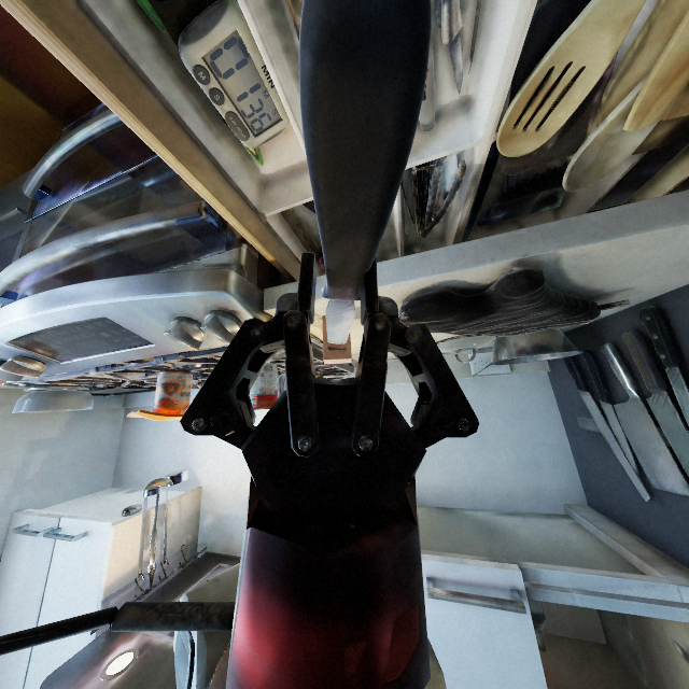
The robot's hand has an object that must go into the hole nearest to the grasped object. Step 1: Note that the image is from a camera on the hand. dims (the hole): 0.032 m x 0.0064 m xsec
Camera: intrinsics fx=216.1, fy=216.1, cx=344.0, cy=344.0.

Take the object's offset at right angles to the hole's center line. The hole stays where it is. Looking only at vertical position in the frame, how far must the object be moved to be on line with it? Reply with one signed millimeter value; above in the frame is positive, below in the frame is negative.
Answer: +6 mm
